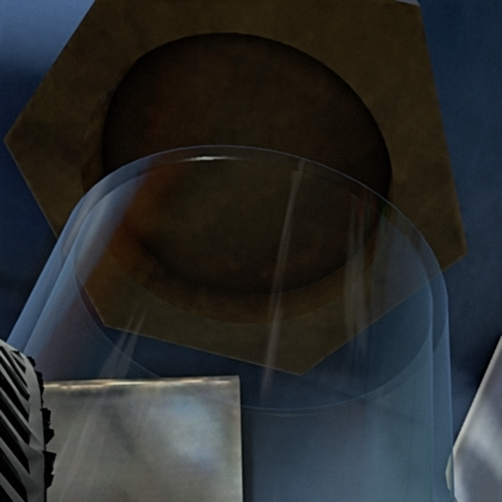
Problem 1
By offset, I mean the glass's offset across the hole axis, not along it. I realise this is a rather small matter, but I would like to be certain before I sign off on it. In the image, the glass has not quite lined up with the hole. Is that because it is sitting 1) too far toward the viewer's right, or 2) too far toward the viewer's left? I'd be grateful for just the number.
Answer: 1
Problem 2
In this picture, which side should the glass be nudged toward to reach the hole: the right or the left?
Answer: It should be nudged toward the left.
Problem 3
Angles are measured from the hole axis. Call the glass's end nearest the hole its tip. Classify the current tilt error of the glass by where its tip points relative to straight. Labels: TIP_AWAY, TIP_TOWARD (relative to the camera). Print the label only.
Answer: TIP_TOWARD
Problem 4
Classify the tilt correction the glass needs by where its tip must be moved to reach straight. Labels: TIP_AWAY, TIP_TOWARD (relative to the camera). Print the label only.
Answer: TIP_AWAY
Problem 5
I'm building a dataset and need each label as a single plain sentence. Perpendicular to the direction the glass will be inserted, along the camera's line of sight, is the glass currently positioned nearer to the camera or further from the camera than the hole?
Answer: It is positioned further from the camera.
